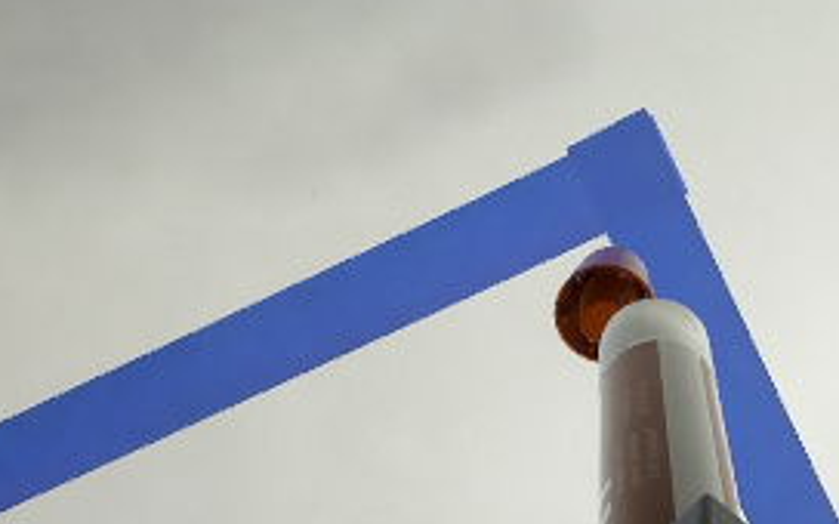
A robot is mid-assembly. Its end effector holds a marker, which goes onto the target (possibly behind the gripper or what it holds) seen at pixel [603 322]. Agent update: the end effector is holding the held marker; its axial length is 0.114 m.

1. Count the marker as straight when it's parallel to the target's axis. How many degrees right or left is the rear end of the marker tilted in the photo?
4° right.

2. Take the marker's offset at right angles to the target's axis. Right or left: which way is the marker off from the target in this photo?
It's off to the right.

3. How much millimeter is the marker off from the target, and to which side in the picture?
9 mm to the right

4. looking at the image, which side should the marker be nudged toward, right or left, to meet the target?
left

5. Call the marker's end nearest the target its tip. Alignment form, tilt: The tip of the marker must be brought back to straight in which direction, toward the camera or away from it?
The tip must be brought back 4° away from the camera.

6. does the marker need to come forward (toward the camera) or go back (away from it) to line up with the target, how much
back, 5 mm
